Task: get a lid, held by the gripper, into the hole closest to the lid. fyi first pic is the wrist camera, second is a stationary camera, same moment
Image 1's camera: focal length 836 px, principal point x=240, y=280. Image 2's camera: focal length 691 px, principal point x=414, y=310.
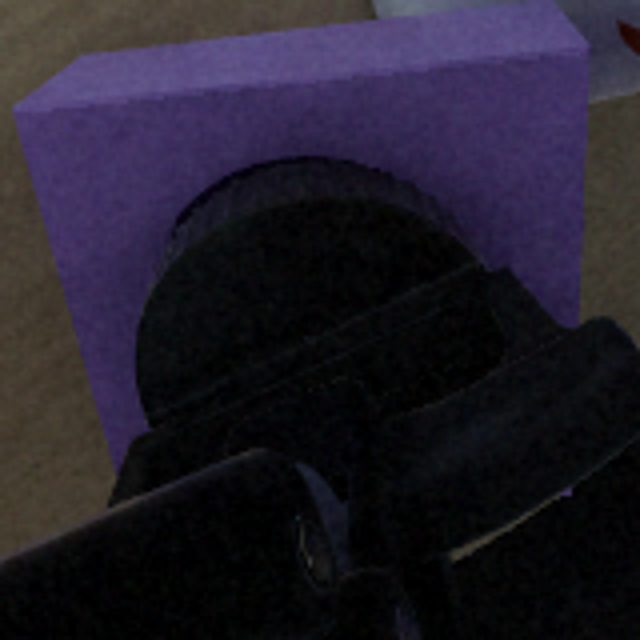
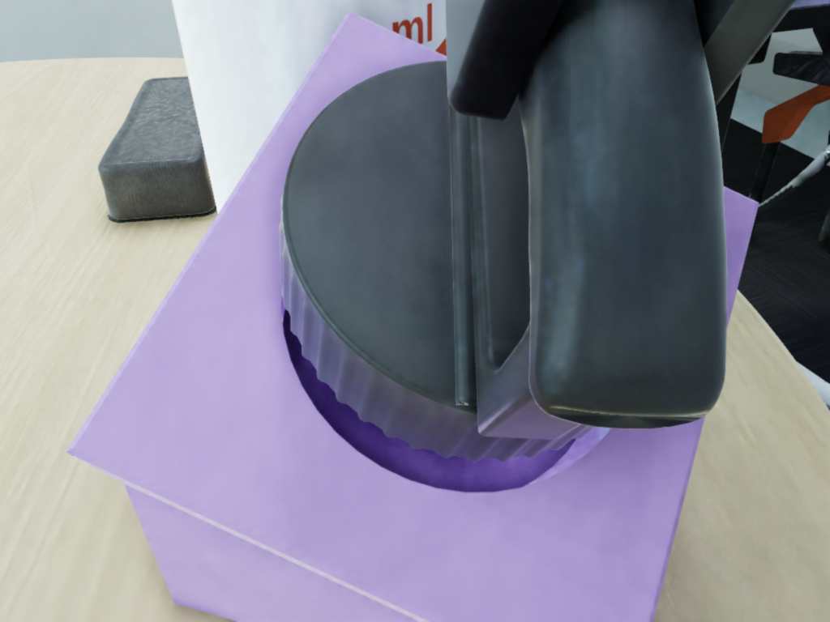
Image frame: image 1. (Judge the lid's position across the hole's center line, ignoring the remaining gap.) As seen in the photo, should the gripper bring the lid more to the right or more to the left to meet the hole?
It should bring it more to the left.
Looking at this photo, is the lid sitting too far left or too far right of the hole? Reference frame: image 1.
It's sitting too far right.
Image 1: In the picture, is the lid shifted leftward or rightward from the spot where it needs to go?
It's shifted rightward.
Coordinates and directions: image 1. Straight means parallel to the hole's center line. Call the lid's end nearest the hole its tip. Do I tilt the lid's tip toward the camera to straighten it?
Yes.
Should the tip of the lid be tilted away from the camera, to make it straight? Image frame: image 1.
No
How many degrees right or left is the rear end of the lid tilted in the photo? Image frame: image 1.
6° right.
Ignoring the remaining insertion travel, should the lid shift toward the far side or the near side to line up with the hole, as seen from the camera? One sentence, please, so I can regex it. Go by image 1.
It should shift toward the far side.
